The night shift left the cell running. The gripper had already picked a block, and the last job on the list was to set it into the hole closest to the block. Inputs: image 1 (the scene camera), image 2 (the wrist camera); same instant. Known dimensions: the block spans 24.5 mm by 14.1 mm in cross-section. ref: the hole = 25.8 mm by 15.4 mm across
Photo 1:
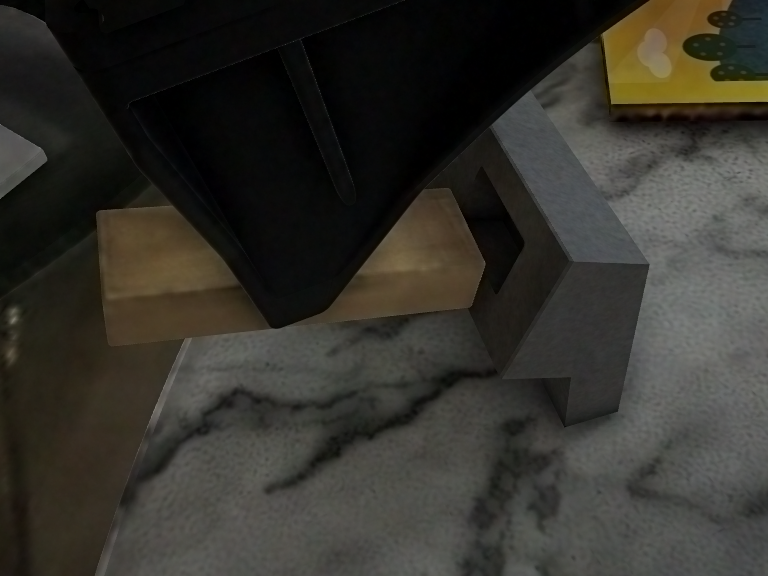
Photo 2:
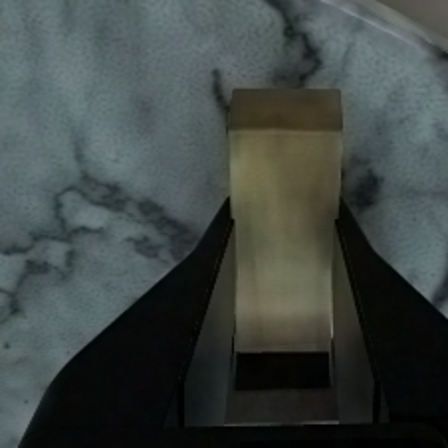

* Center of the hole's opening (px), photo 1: (488, 229)
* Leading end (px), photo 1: (461, 246)
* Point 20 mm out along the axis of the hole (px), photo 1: (405, 224)
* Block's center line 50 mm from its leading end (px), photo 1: (233, 266)
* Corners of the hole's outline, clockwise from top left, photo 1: (481, 164), (525, 243), (496, 296), (456, 217)
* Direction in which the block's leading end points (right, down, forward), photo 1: [0.95, -0.09, 0.29]
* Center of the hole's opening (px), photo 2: (282, 358)
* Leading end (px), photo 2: (284, 329)
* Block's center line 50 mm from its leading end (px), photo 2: (285, 192)
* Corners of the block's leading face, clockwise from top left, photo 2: (240, 306), (330, 306), (331, 353), (236, 353)
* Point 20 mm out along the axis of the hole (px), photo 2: (282, 321)
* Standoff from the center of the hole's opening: 4.2 mm
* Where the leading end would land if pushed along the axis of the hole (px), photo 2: (284, 336)
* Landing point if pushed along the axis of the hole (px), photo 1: (477, 247)
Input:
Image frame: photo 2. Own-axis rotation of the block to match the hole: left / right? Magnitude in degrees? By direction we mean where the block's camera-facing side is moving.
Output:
Right, 1°
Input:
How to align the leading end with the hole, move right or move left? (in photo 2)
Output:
Left
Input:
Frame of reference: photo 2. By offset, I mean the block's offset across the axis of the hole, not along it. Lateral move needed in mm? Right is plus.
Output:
-0.7 mm
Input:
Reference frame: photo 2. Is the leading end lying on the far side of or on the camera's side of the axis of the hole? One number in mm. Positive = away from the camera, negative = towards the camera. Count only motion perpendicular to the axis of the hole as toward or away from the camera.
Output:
+5.8
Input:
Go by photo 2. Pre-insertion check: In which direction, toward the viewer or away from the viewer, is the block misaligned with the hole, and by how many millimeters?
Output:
Away from the viewer, 5.8 mm
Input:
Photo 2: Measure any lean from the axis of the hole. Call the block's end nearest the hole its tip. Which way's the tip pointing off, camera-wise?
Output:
Toward the camera.
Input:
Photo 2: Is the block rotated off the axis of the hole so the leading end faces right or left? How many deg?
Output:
Left, 1°
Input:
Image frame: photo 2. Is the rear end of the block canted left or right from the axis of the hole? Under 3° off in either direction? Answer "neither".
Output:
neither
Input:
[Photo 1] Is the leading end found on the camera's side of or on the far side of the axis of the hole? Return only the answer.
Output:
Far side
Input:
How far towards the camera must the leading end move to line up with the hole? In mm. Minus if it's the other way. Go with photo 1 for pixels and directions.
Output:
+4.2
